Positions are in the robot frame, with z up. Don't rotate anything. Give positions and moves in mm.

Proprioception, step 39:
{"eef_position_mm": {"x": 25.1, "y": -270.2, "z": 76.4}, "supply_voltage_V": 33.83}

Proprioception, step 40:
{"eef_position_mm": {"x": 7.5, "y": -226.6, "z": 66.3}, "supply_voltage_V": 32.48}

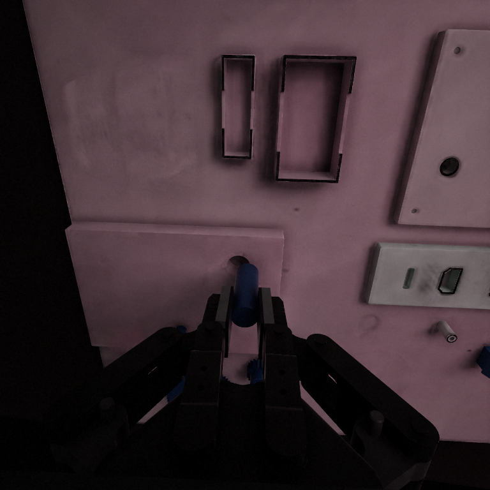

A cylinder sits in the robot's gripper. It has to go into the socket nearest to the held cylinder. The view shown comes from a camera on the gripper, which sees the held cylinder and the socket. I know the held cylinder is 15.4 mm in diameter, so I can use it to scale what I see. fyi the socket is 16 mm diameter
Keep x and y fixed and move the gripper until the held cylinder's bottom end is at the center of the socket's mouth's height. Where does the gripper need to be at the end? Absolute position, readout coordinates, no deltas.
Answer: {"x": 7.5, "y": -226.6, "z": 61.0}

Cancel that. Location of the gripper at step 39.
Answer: {"x": 25.1, "y": -270.2, "z": 76.4}

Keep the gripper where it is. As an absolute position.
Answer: {"x": 7.5, "y": -226.6, "z": 66.3}
